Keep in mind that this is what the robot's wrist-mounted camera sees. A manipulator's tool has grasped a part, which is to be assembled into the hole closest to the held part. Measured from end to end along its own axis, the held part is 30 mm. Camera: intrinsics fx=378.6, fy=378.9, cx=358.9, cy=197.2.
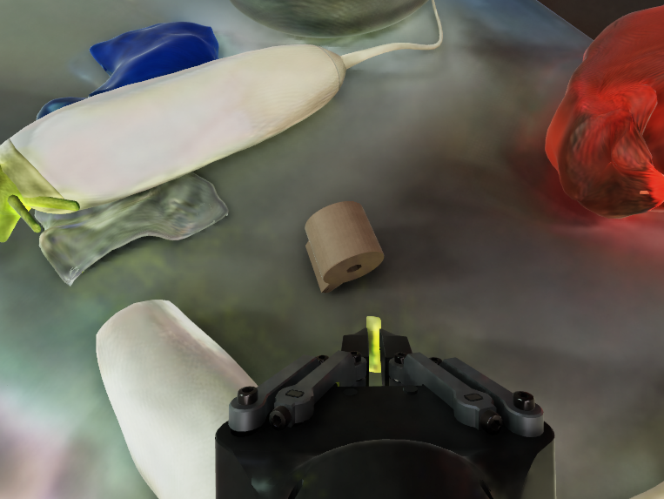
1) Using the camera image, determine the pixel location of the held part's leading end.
(373, 316)

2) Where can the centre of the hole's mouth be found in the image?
(354, 268)

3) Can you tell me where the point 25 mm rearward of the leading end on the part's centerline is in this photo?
(373, 362)

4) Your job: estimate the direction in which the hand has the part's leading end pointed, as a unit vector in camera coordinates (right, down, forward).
[0.01, -0.87, 0.49]

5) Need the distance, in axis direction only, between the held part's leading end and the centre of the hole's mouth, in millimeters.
32.2 mm

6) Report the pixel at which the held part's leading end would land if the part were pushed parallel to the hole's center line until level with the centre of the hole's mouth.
(353, 267)

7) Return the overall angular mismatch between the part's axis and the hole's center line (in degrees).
22 degrees
